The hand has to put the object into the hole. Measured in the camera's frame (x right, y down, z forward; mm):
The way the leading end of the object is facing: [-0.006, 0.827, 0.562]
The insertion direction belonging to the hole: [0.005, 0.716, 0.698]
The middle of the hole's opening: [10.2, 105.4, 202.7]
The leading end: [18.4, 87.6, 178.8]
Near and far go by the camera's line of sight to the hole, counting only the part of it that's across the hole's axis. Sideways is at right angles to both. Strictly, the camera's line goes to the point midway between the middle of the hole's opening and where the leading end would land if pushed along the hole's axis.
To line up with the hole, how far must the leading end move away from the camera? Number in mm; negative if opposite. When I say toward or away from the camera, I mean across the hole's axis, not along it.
3.1
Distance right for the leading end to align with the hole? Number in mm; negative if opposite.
-9.1
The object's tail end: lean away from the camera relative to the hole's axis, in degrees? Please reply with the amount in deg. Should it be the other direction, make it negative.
10
